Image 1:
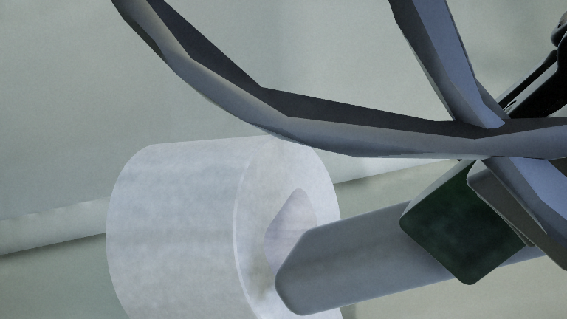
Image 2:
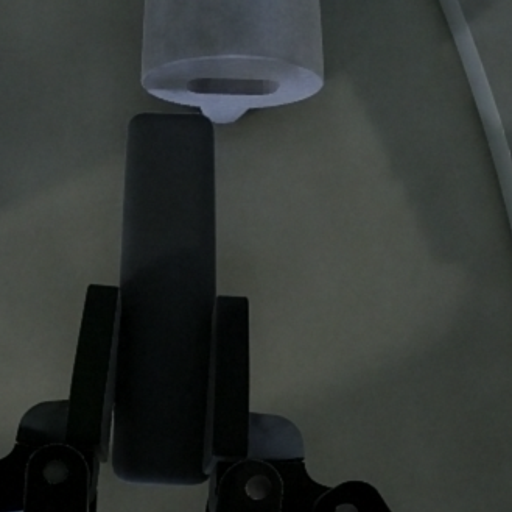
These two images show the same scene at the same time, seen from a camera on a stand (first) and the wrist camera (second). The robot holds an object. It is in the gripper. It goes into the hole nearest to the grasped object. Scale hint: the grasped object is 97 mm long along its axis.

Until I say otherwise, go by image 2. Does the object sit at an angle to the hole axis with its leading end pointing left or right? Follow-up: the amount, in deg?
2° left
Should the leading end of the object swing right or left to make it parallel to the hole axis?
Right
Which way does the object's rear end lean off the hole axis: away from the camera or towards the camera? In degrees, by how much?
12° towards
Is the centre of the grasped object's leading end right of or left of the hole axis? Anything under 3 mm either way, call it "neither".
Left
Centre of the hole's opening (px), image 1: (291, 235)
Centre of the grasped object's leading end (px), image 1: (294, 275)
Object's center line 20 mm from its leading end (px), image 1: (358, 258)
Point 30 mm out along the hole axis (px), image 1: (395, 230)
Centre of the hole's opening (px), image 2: (232, 87)
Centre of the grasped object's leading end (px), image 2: (170, 117)
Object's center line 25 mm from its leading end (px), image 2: (169, 204)
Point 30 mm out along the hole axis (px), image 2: (231, 194)
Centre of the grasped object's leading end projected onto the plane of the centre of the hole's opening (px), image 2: (171, 85)
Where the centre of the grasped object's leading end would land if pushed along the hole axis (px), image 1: (263, 276)
